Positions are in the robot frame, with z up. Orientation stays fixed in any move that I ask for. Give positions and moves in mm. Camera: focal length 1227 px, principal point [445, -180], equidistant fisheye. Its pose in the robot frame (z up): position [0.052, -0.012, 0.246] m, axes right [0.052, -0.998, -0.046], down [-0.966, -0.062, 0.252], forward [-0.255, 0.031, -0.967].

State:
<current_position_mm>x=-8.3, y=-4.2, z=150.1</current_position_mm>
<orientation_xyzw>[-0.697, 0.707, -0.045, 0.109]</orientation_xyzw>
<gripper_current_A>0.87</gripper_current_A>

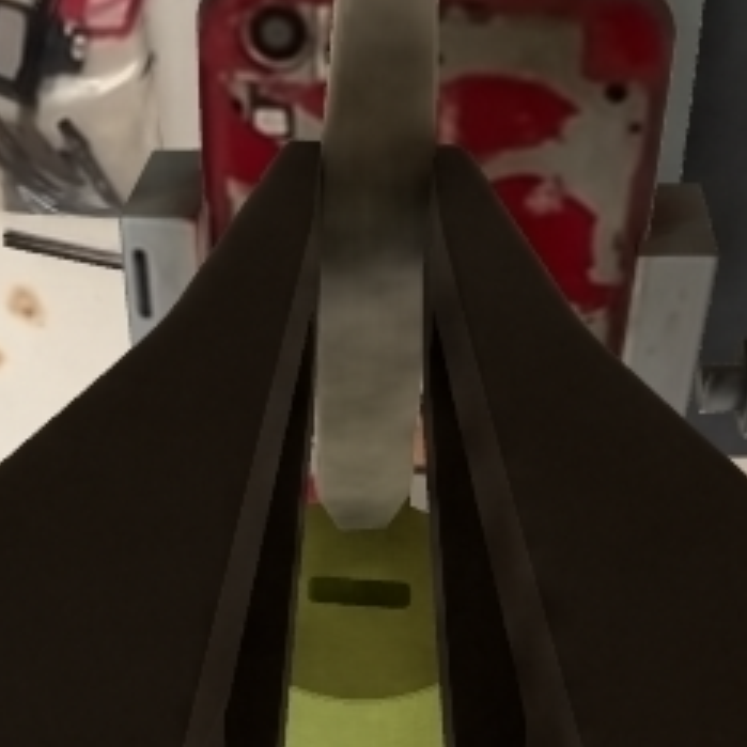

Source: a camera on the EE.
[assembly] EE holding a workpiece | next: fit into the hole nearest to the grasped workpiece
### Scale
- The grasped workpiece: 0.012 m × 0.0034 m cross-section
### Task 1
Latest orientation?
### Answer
[-0.697, 0.707, -0.045, 0.109]

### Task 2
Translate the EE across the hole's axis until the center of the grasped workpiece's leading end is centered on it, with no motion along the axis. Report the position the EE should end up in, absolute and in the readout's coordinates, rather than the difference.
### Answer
x=-8.3, y=-4.7, z=159.6
